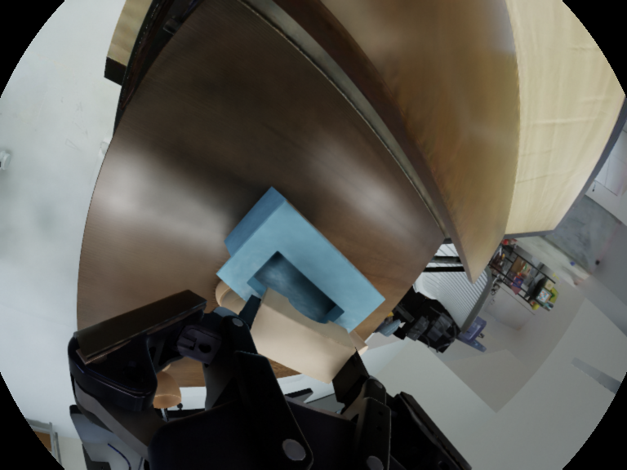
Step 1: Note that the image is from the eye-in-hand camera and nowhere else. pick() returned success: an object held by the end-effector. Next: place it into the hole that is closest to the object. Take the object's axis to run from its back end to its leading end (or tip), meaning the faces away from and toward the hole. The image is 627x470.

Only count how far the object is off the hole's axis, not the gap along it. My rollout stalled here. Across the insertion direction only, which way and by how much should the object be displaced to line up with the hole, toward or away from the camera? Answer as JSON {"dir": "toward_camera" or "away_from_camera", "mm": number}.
{"dir": "toward_camera", "mm": 19.2}
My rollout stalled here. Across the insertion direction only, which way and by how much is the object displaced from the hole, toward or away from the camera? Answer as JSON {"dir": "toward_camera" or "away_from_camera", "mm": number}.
{"dir": "away_from_camera", "mm": 19.2}
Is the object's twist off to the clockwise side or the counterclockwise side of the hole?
counterclockwise
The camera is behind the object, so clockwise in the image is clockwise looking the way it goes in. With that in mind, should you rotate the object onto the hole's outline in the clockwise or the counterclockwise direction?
Rotate it in the clockwise direction.
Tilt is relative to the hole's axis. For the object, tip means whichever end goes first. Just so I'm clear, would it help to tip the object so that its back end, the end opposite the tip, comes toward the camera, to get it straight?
No
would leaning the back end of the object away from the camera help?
yes
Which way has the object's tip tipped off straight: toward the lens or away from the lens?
Away from the lens, by 4°.
